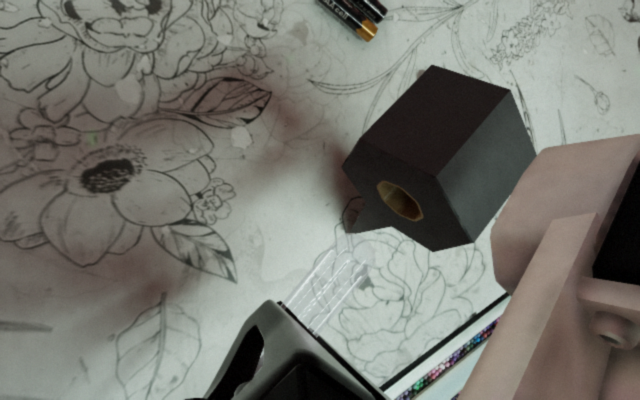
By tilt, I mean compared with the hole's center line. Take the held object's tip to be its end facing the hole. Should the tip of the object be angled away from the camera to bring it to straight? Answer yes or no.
yes
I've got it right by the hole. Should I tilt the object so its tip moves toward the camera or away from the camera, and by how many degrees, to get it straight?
Tip away from the camera, 12°
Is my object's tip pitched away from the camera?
No.
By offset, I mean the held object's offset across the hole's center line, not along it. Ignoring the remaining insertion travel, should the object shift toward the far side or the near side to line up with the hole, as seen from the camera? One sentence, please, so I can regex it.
It should shift toward the near side.
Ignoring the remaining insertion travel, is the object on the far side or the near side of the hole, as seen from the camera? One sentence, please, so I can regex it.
It is on the far side.
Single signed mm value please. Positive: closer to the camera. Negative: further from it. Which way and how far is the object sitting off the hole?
-6.3
